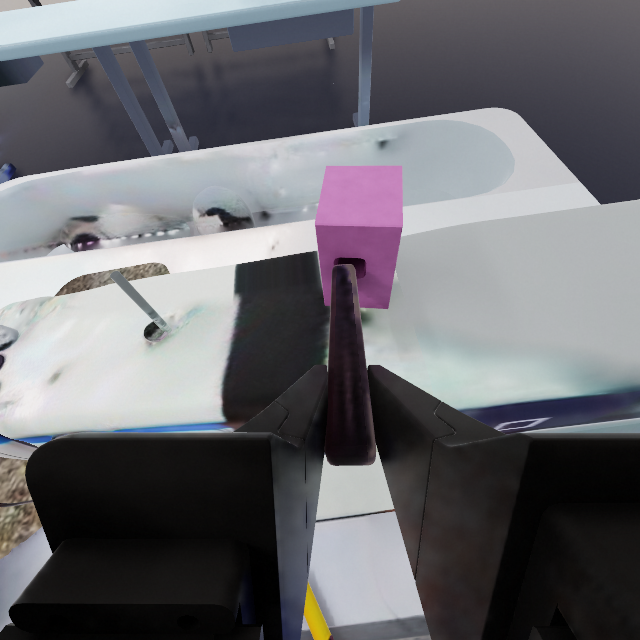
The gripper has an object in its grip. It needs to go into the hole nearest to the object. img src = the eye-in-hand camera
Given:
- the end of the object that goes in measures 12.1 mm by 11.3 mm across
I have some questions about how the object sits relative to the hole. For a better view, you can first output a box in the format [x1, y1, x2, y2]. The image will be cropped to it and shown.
[300, 220, 410, 330]
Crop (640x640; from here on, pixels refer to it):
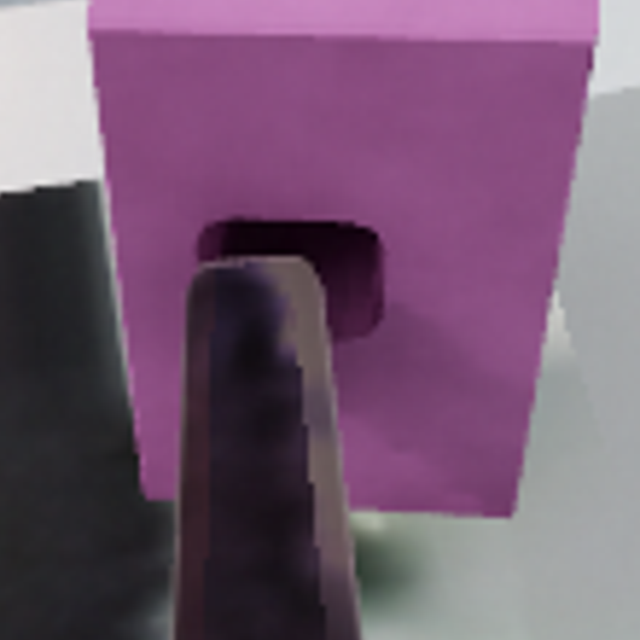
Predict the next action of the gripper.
Swing the object's back end 6° to the left and 11° away from the viewer, pivoting on its leading end. Roll it 3° clockwise, as seen from its back end. Shift the object 0.0027 m to the right. Then guide it straight in.
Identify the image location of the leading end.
(255, 301)
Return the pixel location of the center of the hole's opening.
(290, 281)
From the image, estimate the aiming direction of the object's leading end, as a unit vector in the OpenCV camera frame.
[0.03, -0.73, 0.68]
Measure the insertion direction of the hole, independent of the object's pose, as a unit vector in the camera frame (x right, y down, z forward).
[0.13, -0.84, 0.52]
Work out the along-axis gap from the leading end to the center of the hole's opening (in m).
0.0021 m
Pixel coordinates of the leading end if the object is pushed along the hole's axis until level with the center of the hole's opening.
(257, 281)
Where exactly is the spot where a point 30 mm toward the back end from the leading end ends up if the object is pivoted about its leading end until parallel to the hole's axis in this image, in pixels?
(218, 615)
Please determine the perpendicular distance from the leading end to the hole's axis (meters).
0.0027 m
